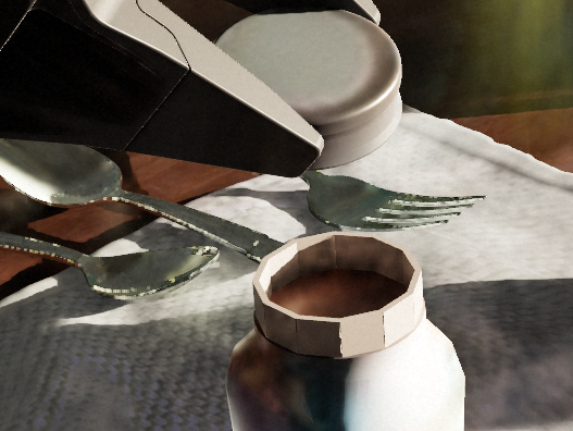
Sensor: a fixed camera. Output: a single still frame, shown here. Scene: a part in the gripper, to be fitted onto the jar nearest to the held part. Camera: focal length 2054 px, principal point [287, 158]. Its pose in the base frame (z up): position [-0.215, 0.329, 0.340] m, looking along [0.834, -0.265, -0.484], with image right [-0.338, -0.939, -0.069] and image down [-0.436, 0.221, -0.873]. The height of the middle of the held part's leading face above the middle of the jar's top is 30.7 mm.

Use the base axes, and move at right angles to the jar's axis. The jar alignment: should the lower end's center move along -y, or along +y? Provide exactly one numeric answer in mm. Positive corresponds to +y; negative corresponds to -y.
1.5

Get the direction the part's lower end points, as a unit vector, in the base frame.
[0.19, -0.02, -0.98]

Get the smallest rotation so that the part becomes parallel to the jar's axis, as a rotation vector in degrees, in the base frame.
[1, 11, 0]

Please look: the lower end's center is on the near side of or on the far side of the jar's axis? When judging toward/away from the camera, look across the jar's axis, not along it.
Far side

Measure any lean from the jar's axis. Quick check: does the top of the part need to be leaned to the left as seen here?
Yes.

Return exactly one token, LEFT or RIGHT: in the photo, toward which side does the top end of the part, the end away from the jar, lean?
RIGHT

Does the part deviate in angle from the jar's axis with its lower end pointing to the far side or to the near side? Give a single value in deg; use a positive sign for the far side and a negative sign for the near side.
11

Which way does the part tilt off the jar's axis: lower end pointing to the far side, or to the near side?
Far side
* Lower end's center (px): [303, 108]
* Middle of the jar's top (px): [336, 275]
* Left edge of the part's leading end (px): [204, 112]
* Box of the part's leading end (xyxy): [204, 49, 401, 172]
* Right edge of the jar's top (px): [421, 269]
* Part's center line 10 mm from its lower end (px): [302, 71]
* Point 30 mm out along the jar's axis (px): [328, 151]
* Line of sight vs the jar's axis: 58°
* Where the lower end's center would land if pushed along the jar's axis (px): [312, 231]
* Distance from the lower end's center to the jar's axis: 19.1 mm
